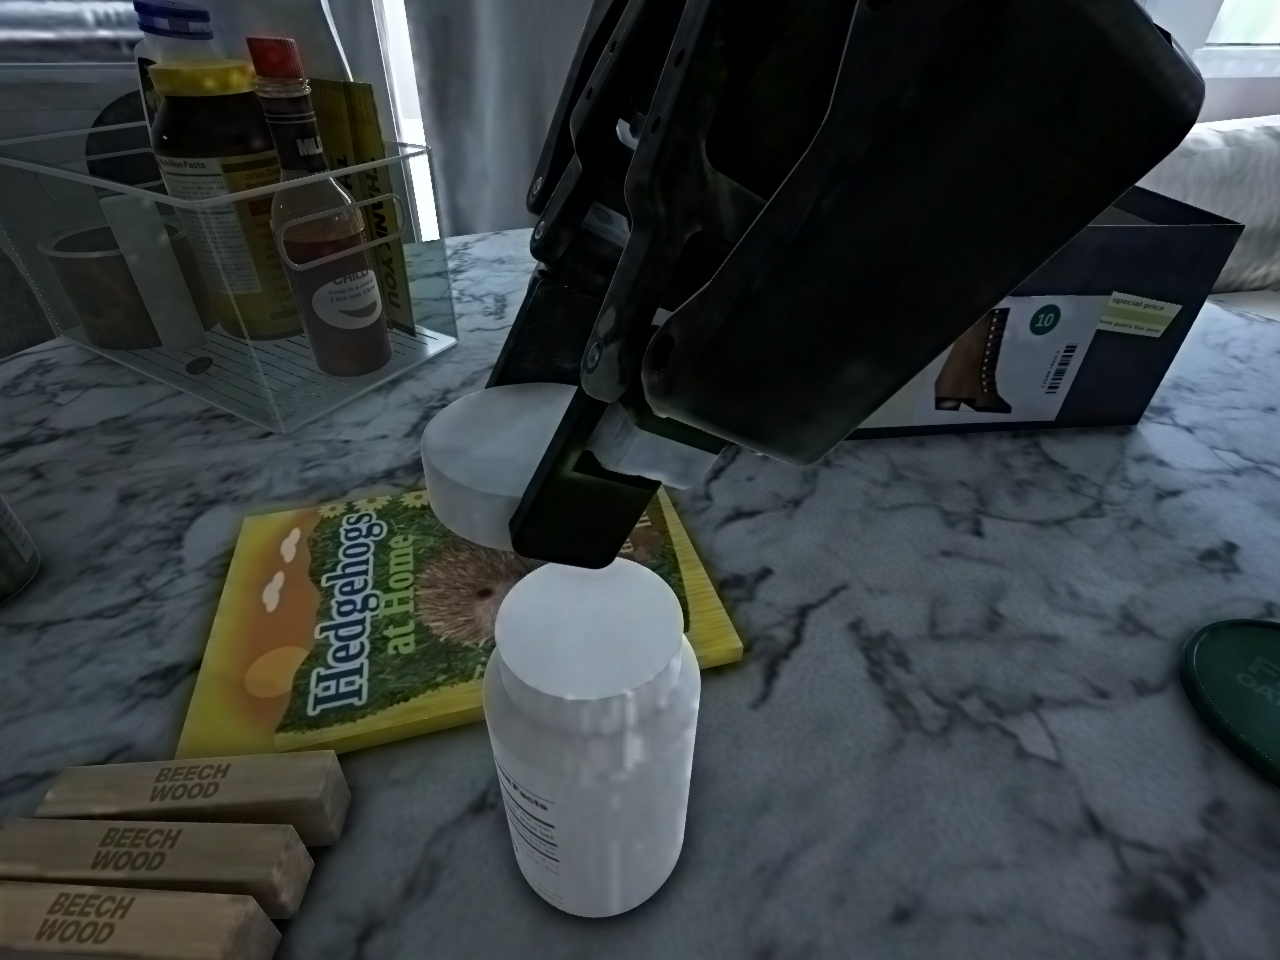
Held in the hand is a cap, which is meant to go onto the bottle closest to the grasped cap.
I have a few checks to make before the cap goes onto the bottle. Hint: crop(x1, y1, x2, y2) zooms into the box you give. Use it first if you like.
crop(390, 340, 790, 740)
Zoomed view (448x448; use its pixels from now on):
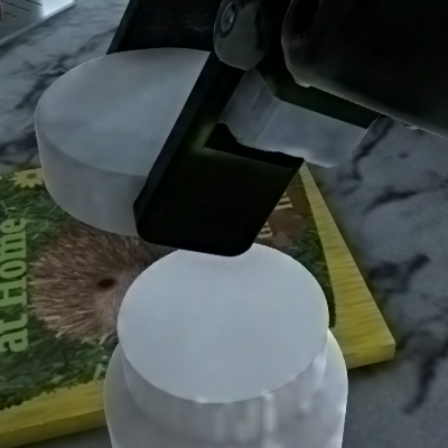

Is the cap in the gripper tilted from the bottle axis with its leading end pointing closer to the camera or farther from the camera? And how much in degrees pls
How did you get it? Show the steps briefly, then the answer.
If it were straight, the cap would be seen about 53° from end-on
It's seen about 54° from end-on
Its rear end leans 54 - 53 = 1° farther from the camera, so its leading end points closer to the camera
Final answer: 1° closer

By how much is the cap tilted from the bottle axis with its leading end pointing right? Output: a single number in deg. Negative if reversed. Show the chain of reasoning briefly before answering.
Leading end at (165, 158)
10 mm back along its center line: (163, 116)
If it were straight, that would be at (161, 117)
The difference has a component of 2.3 px right
At about 5.28 px/mm, that's 2.3 / 5.28 = 0.4 mm
Its rear end leans asin(0.4 / 10) = 2° that way, so its leading end points left
Final answer: -2

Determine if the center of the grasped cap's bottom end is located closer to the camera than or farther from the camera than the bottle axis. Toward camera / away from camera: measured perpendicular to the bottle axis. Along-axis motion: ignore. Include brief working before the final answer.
Leading end at (165, 158), bottle at (223, 312)
Gap along the axis ≈ 21.9 mm
Pushed straight on, it lands at (173, 239)
Its miss has a component of 77.1 px farther from the camera
Scale that way ≈ 3.51 px/mm
Offset = 77.1 / 3.51 = 22.0 mm
Final answer: Farther

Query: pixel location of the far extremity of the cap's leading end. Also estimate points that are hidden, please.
(163, 97)

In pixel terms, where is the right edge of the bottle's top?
(327, 302)

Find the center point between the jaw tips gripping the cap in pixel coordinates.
(159, 166)

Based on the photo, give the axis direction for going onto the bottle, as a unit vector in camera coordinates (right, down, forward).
[-0.01, 0.80, 0.60]

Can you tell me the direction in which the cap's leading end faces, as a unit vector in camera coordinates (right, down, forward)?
[-0.06, 0.81, 0.58]

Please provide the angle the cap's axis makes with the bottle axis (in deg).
3
